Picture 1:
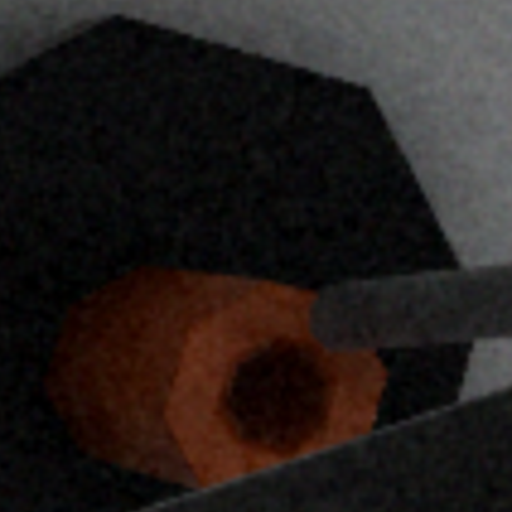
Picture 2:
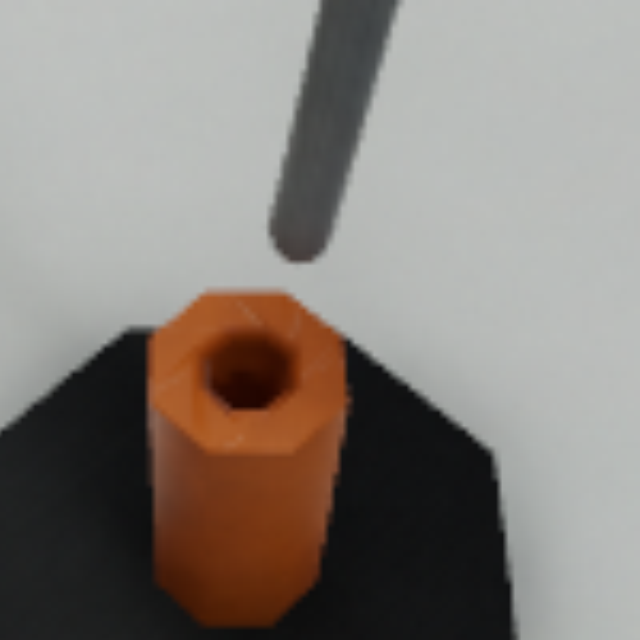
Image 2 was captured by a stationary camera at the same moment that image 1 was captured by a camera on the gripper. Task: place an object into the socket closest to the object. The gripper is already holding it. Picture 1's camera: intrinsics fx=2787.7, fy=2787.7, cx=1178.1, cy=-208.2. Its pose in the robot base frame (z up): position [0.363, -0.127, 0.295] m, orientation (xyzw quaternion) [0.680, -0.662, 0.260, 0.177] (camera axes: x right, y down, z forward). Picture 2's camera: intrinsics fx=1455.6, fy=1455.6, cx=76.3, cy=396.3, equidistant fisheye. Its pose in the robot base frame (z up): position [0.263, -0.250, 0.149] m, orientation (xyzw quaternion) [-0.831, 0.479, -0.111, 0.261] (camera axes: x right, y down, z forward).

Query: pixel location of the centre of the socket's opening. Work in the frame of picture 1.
(277, 394)

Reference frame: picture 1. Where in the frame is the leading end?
(332, 318)

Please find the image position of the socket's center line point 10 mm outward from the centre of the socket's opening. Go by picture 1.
(313, 401)

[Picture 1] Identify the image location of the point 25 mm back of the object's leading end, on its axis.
(458, 305)

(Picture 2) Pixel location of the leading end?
(296, 247)

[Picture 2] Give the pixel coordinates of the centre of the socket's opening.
(248, 368)

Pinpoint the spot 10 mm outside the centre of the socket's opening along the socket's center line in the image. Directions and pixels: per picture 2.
(251, 310)

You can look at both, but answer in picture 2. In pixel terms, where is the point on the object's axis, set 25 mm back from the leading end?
(345, 58)

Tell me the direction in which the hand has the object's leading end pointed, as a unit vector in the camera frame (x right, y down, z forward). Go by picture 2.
[-0.06, 0.56, 0.82]

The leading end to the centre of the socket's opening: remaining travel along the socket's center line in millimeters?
11.8 mm

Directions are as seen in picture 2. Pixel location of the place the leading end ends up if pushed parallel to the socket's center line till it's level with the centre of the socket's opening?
(289, 318)

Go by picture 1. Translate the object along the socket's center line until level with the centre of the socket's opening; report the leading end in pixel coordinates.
(289, 312)

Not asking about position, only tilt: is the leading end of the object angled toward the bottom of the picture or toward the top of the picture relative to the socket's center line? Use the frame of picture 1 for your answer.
down

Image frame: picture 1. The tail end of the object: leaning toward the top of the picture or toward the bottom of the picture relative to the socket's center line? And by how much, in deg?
up, 6°

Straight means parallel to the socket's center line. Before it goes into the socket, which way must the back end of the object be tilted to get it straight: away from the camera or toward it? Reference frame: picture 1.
The back end must be tilted 4° toward the camera.

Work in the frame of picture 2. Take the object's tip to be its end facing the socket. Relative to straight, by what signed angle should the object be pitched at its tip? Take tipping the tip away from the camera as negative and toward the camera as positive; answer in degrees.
-3°
